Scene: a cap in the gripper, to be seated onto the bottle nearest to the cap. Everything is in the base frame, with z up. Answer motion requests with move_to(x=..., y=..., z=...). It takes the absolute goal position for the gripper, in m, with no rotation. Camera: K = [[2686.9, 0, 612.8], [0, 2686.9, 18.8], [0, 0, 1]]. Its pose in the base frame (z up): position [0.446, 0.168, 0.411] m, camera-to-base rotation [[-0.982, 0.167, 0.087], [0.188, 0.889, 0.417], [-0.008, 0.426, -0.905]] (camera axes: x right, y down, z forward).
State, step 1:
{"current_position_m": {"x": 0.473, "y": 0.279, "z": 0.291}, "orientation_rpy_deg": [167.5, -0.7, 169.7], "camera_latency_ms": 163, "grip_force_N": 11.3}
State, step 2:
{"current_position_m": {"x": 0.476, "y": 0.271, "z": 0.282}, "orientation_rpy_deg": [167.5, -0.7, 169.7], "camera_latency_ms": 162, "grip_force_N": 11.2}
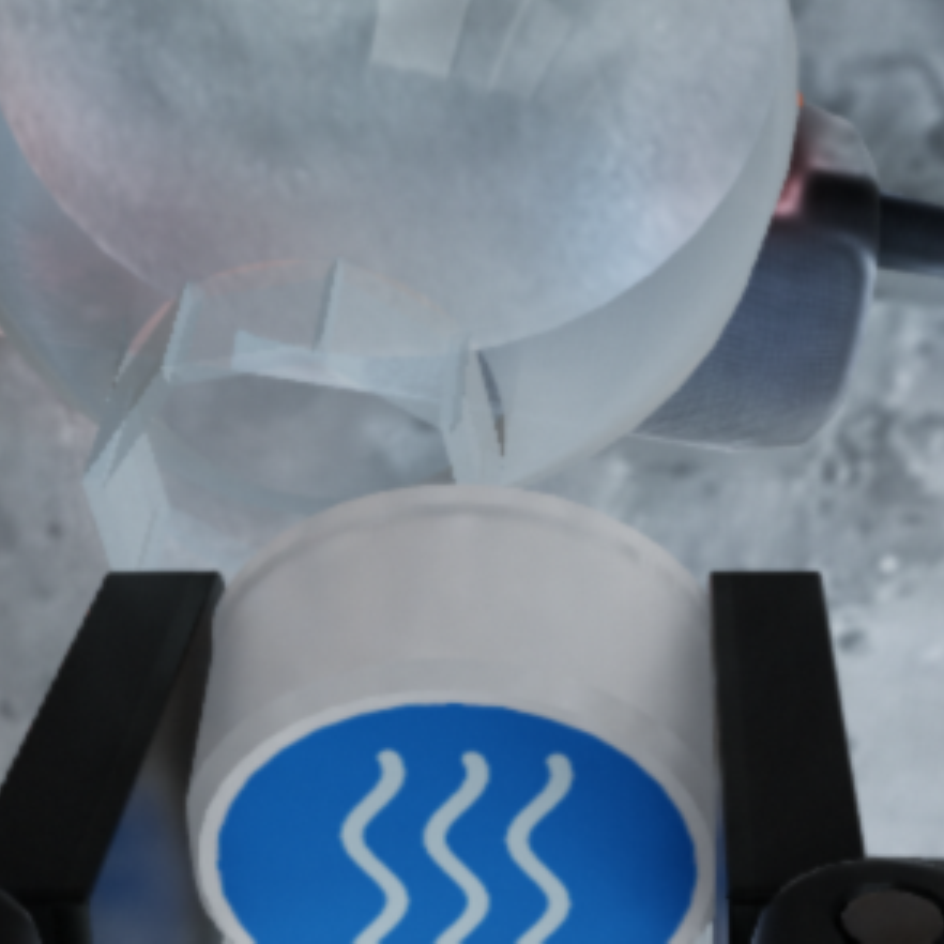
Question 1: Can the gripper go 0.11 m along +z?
move_to(x=0.476, y=0.271, z=0.392)

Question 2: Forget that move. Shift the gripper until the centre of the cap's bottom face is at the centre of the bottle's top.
move_to(x=0.487, y=0.265, z=0.271)

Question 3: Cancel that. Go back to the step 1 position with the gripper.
move_to(x=0.473, y=0.279, z=0.291)
